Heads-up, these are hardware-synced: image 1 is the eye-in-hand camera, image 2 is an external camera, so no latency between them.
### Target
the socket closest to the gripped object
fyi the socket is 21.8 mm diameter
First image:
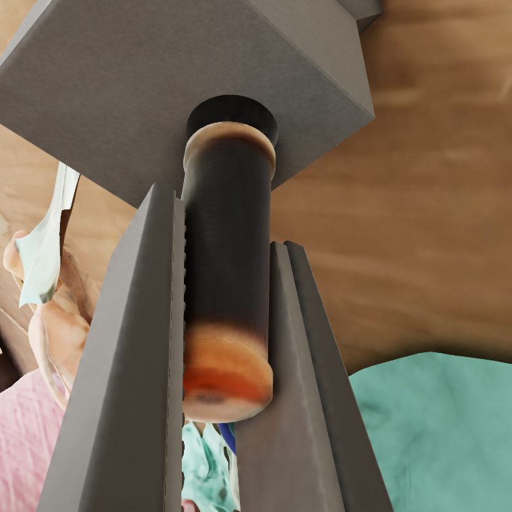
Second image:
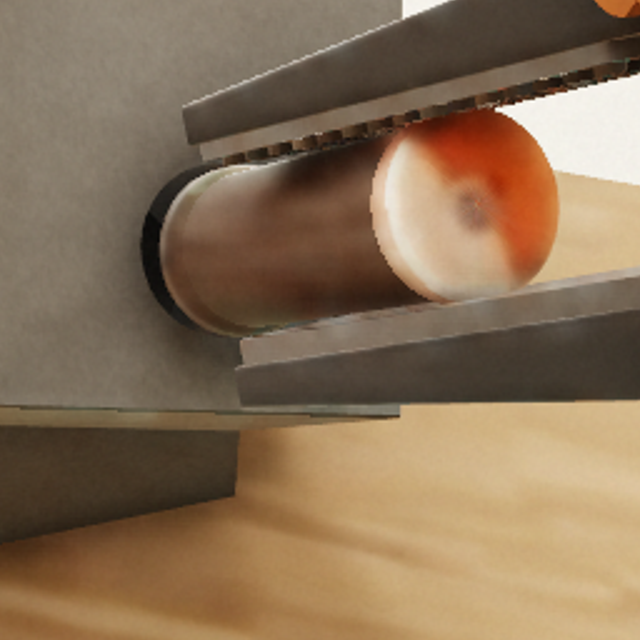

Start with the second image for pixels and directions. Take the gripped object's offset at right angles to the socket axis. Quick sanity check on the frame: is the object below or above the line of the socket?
Below
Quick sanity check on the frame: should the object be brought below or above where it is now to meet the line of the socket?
Above
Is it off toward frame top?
No
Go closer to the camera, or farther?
Farther.
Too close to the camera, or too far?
Too close.
